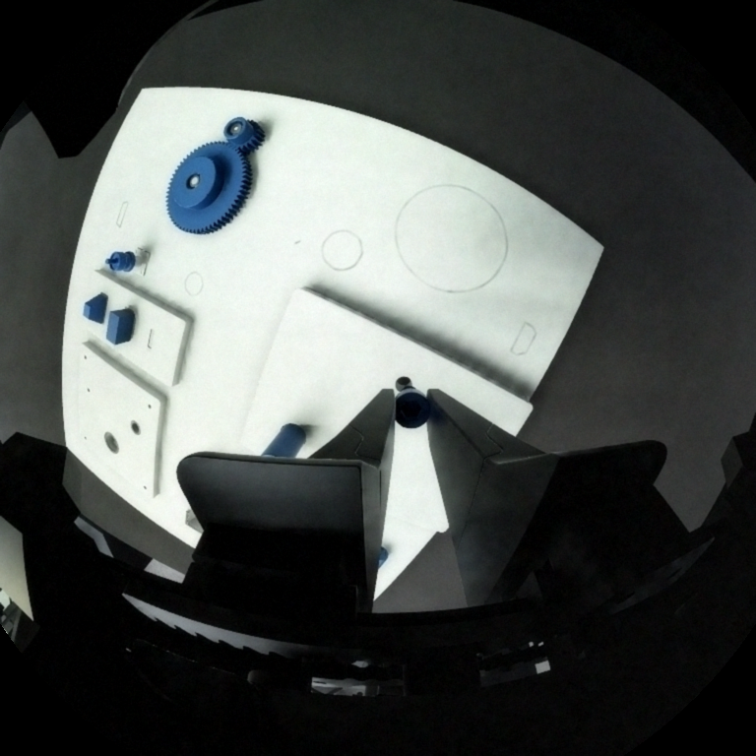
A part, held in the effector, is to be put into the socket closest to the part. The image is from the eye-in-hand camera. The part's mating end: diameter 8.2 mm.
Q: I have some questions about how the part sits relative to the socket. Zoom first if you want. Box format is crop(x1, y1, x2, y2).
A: crop(350, 330, 460, 440)
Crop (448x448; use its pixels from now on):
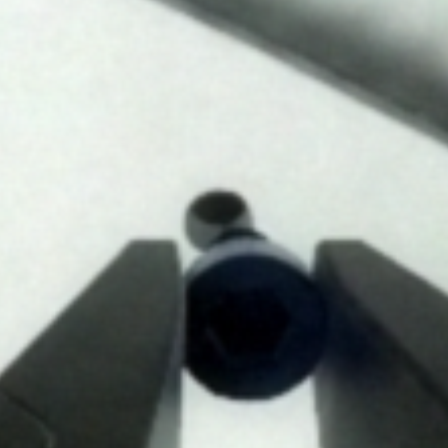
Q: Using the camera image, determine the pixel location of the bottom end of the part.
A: [240, 265]
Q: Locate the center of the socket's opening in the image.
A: [219, 223]
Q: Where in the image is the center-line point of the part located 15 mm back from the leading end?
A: [245, 296]
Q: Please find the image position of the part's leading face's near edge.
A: [237, 226]
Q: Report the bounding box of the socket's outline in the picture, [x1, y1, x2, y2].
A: [184, 190, 253, 255]
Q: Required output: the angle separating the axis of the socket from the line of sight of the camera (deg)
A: 17 degrees
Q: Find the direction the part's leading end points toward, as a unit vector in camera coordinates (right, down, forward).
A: [0.07, -0.13, 0.99]
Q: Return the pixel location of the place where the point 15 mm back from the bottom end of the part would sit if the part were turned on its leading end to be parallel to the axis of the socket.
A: [245, 317]
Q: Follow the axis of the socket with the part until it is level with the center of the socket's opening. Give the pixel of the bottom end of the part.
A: [232, 181]
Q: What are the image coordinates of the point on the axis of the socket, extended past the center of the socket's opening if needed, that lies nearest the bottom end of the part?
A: [223, 317]
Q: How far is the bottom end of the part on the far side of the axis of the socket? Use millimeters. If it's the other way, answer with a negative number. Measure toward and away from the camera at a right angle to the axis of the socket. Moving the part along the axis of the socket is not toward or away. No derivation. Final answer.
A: -5.6
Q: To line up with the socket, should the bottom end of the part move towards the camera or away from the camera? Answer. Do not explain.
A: Away
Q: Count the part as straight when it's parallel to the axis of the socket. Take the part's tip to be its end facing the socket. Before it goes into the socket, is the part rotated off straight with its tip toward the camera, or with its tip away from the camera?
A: It's rotated with its tip away from the camera.
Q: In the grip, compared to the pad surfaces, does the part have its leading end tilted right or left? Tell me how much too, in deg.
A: Right, 4 degrees
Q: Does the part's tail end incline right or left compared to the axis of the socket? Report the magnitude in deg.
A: Right, 1 degree
